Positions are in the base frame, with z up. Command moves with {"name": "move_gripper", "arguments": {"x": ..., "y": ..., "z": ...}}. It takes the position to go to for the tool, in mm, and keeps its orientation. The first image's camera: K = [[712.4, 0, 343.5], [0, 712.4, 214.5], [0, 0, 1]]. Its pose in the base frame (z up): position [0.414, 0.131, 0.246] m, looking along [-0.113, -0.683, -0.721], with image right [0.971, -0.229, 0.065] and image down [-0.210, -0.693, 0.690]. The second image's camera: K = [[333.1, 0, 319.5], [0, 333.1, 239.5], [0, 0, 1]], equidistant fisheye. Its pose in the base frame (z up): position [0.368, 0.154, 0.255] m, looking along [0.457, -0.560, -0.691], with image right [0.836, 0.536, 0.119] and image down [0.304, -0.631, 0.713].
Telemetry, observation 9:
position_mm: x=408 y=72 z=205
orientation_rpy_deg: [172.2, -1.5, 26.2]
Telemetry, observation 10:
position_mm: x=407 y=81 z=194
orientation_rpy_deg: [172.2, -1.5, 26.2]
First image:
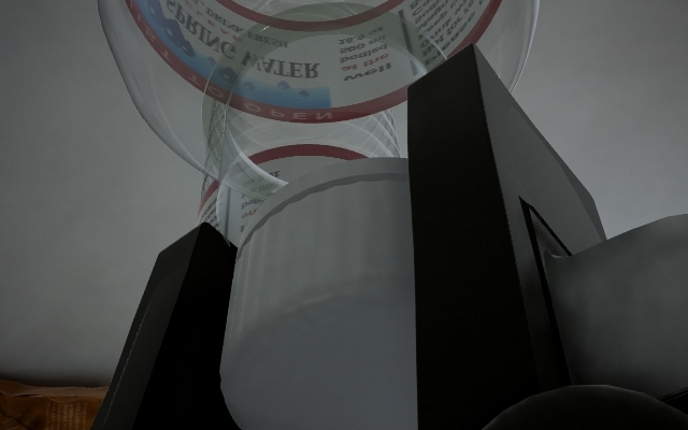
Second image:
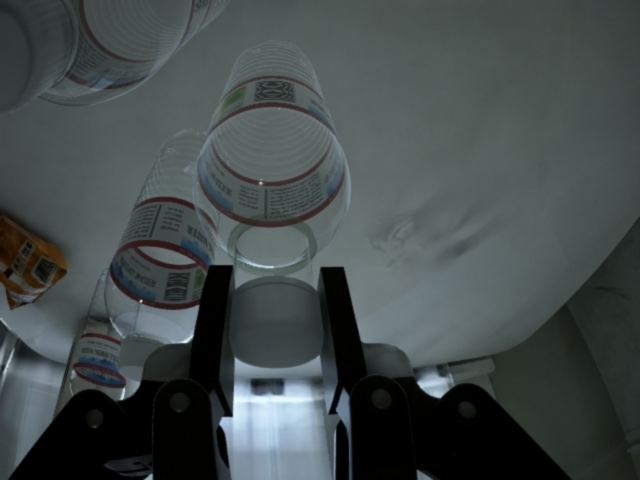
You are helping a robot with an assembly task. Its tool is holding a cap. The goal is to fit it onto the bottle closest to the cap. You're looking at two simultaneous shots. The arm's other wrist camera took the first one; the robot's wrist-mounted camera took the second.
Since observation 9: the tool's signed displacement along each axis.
x=-1 y=9 z=-11
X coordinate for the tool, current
407 mm
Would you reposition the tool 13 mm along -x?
{"name": "move_gripper", "arguments": {"x": 394, "y": 81, "z": 194}}
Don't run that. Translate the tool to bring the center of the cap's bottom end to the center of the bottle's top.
{"name": "move_gripper", "arguments": {"x": 404, "y": 85, "z": 175}}
